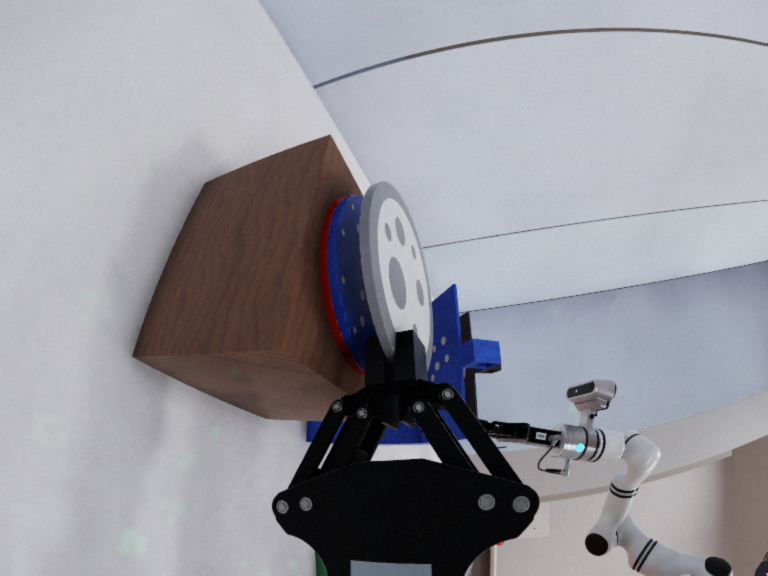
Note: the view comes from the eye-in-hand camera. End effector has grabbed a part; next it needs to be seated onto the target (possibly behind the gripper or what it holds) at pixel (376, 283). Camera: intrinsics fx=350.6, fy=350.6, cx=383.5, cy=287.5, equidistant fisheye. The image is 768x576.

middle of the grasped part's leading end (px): (400, 280)
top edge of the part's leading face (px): (382, 185)
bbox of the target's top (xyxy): [336, 195, 402, 375]
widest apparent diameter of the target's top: 182 px
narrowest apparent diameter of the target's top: 60 px
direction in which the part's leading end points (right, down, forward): [-0.93, 0.17, 0.32]
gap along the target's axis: 15 mm
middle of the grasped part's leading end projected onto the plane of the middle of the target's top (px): (369, 285)

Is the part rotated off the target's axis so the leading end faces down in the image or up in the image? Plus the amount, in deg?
down, 1°

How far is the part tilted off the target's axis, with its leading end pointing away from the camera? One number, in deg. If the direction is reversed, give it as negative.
1

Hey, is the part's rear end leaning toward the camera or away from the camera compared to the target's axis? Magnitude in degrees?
toward, 1°

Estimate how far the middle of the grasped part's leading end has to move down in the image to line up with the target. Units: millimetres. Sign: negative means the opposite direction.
0

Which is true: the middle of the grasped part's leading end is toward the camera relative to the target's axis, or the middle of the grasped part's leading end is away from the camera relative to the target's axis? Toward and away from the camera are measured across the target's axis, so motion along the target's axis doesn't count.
toward

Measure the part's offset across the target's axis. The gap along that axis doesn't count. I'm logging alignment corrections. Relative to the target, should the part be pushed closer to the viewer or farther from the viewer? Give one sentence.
It should be pushed farther from the viewer.
